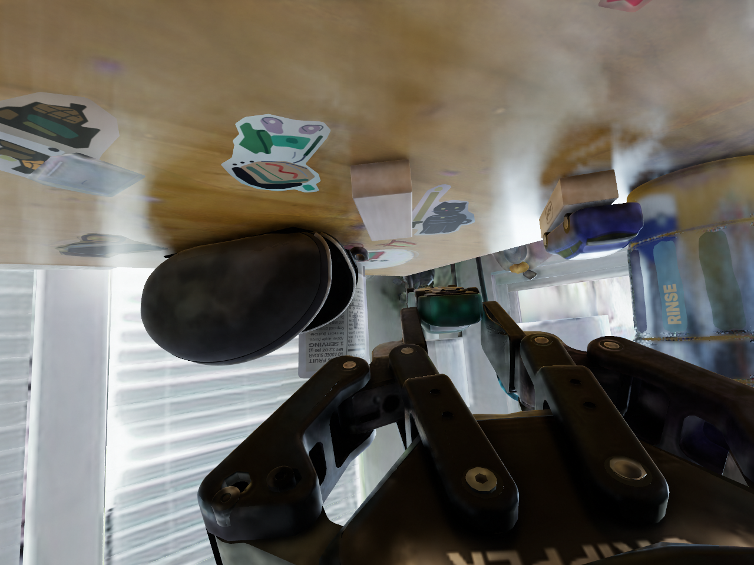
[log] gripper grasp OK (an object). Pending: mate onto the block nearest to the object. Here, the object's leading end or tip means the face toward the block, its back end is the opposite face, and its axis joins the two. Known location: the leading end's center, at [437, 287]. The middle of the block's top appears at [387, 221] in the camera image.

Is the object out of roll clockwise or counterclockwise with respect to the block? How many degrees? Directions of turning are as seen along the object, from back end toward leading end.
5 degrees clockwise
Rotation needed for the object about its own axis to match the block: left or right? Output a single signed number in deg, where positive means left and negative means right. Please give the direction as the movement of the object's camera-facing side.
5
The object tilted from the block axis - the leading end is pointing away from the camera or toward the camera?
Toward
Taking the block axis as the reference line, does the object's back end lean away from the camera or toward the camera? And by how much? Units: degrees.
8 degrees away
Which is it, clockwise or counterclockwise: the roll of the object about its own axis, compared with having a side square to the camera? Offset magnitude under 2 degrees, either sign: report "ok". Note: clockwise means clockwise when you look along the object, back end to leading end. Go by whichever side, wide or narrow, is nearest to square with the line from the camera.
Clockwise
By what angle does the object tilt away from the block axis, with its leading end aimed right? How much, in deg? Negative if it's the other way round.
1
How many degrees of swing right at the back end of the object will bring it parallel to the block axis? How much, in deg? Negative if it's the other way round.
1
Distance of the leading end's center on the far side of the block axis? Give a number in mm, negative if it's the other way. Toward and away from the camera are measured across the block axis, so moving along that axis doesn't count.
-2
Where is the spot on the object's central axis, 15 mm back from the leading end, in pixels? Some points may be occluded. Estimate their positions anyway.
[440, 318]
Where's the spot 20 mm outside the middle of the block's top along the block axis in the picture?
[391, 260]
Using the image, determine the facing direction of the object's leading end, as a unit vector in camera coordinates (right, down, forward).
[-0.07, -1.00, -0.01]
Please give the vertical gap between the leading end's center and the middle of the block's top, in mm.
35
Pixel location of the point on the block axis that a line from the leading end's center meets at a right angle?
[393, 291]
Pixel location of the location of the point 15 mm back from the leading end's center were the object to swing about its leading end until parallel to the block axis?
[441, 318]
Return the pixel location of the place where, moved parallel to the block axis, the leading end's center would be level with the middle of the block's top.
[431, 216]
